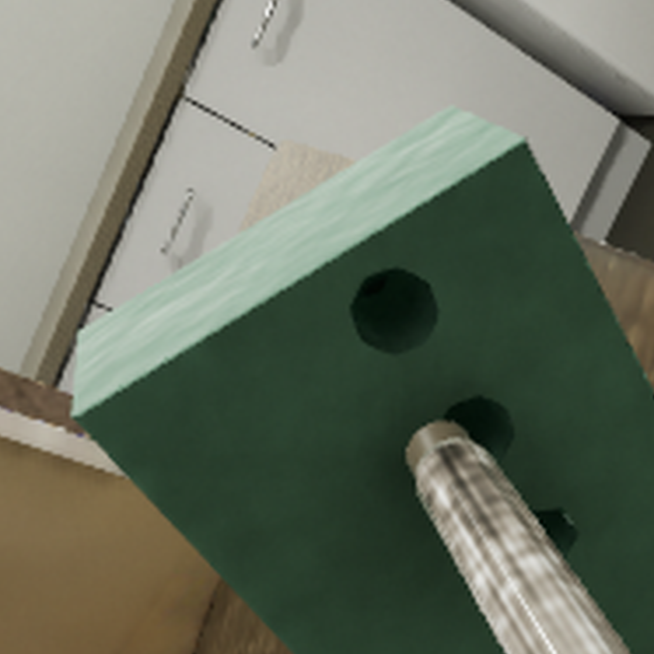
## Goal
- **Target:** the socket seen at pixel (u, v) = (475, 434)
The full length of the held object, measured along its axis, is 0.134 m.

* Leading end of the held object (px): [435, 444]
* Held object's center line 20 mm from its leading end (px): [491, 533]
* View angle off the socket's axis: 26°
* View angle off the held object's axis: 37°
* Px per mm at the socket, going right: 6.9
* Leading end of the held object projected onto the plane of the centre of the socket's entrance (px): [416, 415]
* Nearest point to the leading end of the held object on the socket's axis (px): [498, 464]
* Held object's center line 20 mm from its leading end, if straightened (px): [476, 507]
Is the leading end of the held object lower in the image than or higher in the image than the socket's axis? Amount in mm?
4 mm higher
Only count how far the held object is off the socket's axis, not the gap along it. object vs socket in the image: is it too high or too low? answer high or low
high
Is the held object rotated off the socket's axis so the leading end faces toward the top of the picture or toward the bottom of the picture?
Up
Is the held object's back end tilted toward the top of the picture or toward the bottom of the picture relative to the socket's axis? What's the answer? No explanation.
Down
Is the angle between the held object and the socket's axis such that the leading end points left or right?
Left
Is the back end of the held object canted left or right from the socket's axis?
Right
